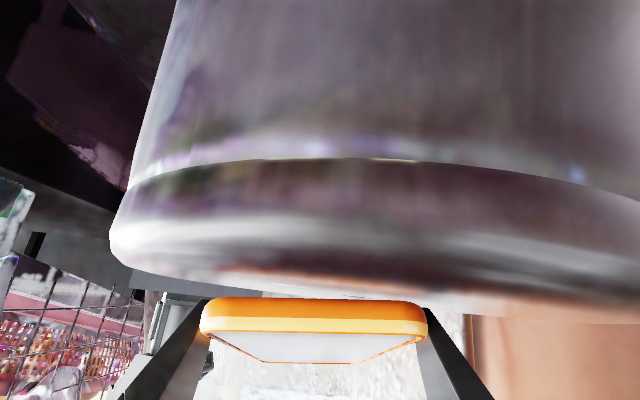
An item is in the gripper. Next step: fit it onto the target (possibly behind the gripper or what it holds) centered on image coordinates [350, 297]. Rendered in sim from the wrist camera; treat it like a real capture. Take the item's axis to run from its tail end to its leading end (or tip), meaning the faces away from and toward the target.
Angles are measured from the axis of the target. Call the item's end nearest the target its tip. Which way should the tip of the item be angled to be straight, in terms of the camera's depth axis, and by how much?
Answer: Toward the camera, 12°
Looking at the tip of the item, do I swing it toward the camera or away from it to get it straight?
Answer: Toward
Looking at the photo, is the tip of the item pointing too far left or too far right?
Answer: It's pointing too far left.
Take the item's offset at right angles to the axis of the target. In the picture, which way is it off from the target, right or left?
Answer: left
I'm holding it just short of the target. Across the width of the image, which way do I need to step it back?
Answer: To the right.
